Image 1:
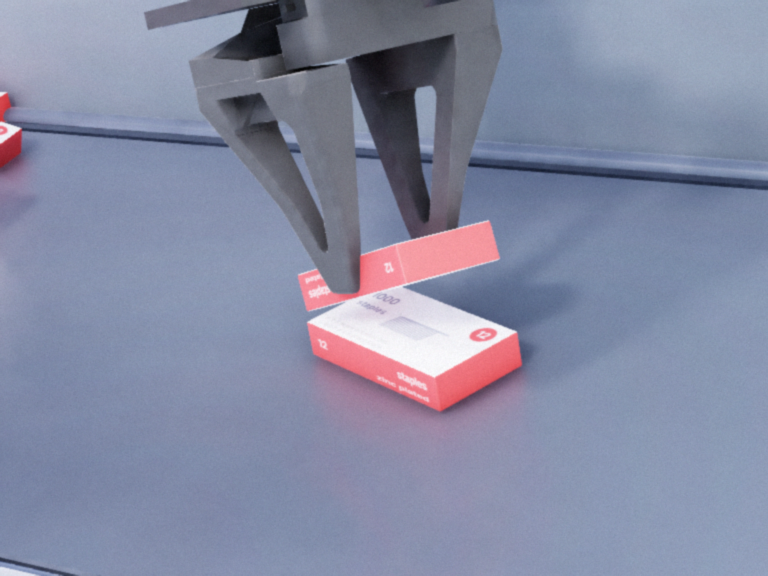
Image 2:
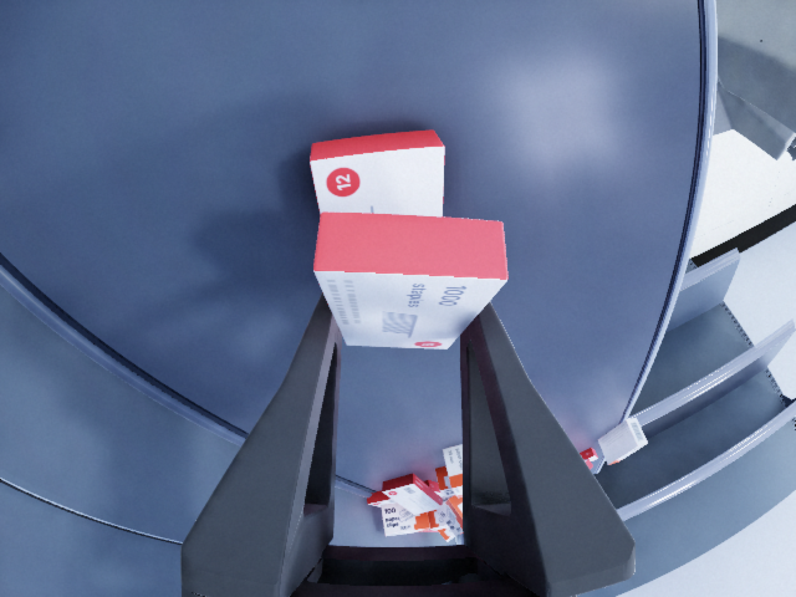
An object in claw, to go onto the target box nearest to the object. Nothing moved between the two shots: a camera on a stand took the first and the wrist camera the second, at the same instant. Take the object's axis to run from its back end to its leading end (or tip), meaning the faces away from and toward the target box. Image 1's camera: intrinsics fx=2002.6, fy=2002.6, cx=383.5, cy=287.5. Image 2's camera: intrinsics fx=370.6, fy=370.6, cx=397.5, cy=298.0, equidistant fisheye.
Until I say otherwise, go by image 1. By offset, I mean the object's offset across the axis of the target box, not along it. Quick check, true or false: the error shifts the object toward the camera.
True

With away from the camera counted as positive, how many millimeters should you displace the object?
4.4 mm

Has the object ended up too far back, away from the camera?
No

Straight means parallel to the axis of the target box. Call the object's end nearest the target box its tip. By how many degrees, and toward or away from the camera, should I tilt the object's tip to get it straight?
26 degrees, away from the camera.

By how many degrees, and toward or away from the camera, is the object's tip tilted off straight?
26 degrees, toward the camera.

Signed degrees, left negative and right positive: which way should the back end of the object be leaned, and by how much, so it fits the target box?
+5°

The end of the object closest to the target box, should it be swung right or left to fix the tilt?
It should be swung left.
